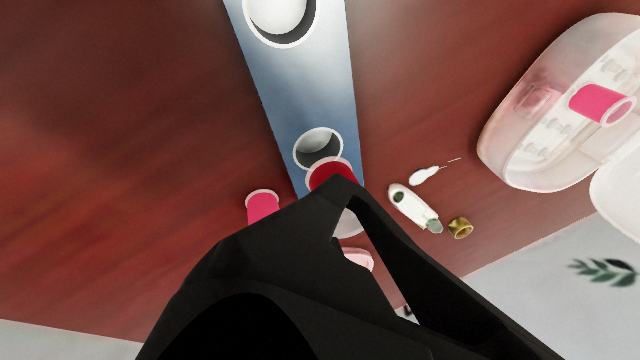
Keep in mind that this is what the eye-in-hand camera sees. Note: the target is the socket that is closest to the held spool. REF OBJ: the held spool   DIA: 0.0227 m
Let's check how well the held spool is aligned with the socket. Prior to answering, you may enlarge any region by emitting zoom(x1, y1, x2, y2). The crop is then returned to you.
zoom(260, 100, 430, 270)
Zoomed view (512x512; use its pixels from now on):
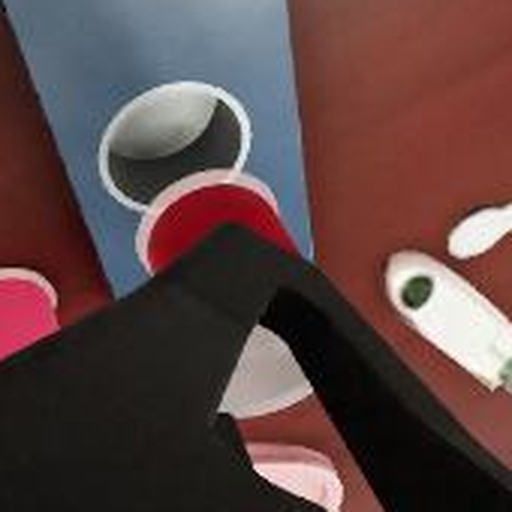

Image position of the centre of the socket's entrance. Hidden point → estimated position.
(175, 152)

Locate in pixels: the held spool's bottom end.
(206, 227)

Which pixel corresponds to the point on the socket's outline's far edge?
(197, 199)

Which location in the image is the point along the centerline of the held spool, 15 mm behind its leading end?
(237, 295)

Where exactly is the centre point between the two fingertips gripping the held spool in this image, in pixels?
(216, 312)

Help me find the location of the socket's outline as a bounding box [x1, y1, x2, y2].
[107, 90, 242, 207]

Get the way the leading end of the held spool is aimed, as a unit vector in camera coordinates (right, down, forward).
[-0.27, -0.65, 0.72]

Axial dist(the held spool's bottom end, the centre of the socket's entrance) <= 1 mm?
no

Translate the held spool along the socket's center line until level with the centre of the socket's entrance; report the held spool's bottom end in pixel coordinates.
(165, 137)

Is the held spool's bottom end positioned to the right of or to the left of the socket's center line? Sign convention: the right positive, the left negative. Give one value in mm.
-1

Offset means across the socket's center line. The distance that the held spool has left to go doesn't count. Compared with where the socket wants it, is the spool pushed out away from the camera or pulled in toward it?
Pulled in

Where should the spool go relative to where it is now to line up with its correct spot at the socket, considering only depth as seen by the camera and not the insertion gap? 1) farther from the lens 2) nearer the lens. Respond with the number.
1
